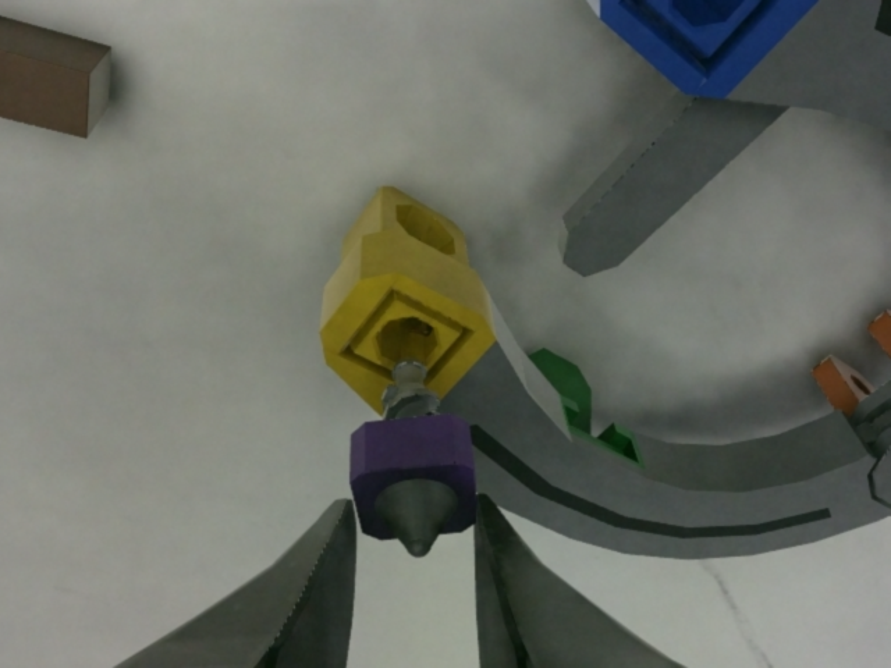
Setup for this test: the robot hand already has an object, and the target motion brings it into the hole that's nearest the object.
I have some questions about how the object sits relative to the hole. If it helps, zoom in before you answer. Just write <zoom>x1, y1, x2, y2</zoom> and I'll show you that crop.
<zoom>340, 250, 540, 450</zoom>
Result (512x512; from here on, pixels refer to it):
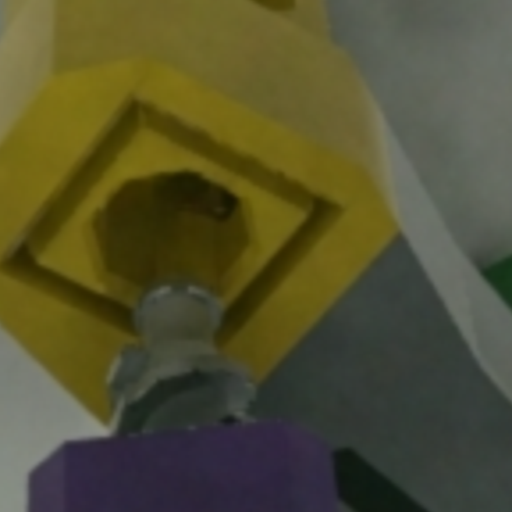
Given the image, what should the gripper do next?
Tilt the object's rear end 4° towards the camera, pivoting on its leading end. Move the object 4.4 mm towards the camera. Then guide it straight in.
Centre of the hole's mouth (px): (171, 239)
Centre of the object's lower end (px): (176, 291)
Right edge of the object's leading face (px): (215, 290)
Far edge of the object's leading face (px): (177, 319)
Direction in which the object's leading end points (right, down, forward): [-0.07, -0.68, 0.73]
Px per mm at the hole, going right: 12.6
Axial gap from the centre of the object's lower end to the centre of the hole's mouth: 1.2 mm
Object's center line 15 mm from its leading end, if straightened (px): (180, 424)
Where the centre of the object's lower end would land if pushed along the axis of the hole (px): (176, 282)
